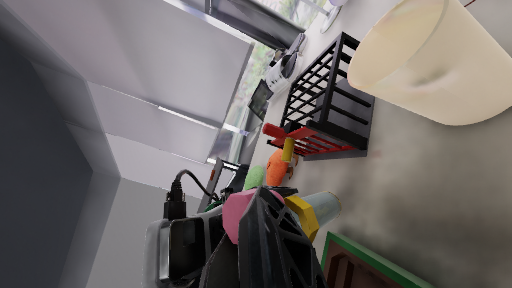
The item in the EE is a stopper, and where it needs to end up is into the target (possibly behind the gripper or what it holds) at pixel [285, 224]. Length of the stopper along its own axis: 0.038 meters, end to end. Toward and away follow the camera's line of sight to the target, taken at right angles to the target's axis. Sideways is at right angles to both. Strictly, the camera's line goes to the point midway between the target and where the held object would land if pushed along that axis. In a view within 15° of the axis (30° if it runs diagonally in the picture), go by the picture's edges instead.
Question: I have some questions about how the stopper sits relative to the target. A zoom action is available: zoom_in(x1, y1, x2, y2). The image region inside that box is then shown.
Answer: zoom_in(190, 150, 320, 280)
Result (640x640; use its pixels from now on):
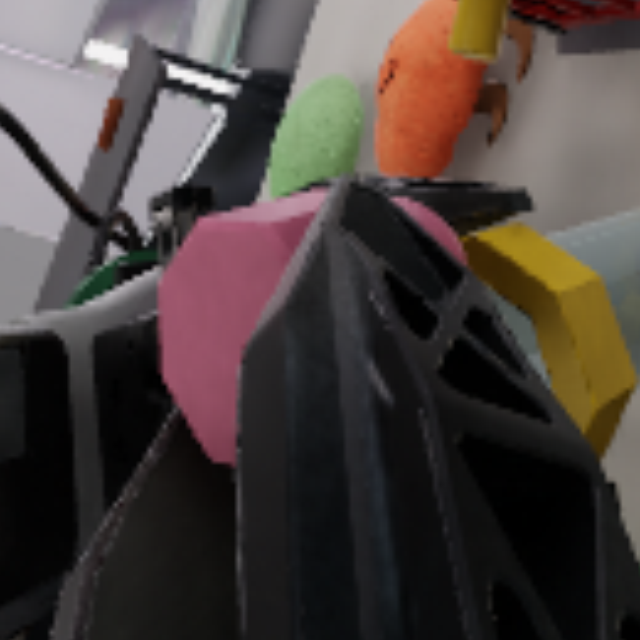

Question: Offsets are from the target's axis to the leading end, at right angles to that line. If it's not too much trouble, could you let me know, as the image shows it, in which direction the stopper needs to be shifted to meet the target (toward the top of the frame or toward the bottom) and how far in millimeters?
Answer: Toward the bottom of the frame, 15 mm

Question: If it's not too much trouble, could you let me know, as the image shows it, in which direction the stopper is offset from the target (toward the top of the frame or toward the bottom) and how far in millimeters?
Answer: Toward the top of the frame, 15 mm

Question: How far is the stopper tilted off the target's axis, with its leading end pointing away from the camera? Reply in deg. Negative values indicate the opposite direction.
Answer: 3

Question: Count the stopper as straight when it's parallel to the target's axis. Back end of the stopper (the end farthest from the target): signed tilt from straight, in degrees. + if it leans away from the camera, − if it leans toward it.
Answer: -3°
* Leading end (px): [414, 268]
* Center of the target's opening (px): [472, 366]
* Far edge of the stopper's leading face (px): [366, 289]
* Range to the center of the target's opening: 13.3 cm
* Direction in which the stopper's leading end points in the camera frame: [0.62, 0.06, 0.78]
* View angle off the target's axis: 37°
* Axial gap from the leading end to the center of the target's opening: 5 mm
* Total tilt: 5°
